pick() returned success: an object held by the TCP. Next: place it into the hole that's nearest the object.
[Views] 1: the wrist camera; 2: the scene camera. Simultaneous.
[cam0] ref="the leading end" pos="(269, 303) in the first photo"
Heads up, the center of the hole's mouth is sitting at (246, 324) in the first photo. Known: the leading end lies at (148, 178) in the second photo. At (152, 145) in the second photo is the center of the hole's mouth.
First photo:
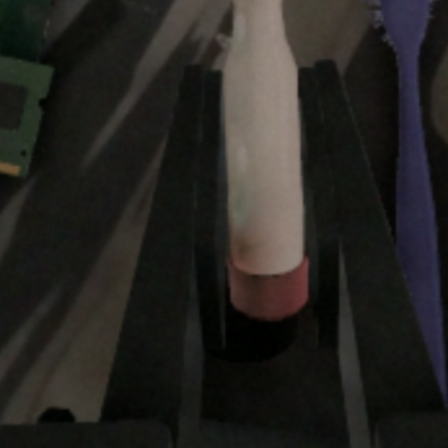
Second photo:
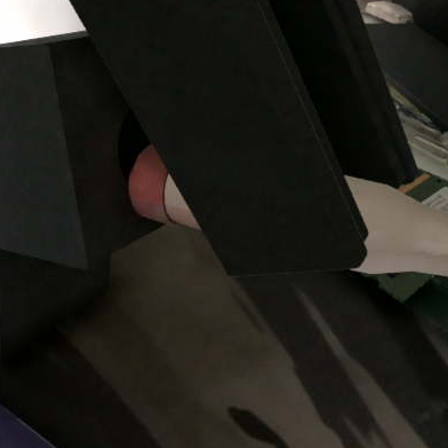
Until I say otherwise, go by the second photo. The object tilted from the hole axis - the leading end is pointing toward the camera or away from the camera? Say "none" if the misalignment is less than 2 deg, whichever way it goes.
Toward

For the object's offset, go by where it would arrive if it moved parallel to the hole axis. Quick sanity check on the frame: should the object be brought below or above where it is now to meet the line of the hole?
Above

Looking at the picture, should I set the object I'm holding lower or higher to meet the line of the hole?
higher

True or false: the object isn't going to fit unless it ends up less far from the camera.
False

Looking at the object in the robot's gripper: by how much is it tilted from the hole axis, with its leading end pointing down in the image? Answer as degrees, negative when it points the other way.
-5

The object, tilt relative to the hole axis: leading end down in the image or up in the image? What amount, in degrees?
5 deg up
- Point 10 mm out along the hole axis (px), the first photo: (245, 275)
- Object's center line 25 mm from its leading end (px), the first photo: (264, 175)
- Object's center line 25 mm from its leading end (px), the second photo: (261, 203)
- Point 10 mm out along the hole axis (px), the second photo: (192, 148)
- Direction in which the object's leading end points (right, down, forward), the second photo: [-0.82, -0.16, 0.55]
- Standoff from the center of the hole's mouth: 1 mm
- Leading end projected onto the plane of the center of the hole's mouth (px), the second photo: (145, 178)
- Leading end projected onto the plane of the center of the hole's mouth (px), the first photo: (269, 306)

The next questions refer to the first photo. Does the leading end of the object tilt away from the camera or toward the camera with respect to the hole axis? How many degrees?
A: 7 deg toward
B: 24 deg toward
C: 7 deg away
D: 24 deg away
A

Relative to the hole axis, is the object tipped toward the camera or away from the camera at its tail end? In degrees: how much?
7 deg away

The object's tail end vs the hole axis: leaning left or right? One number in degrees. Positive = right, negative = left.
-1
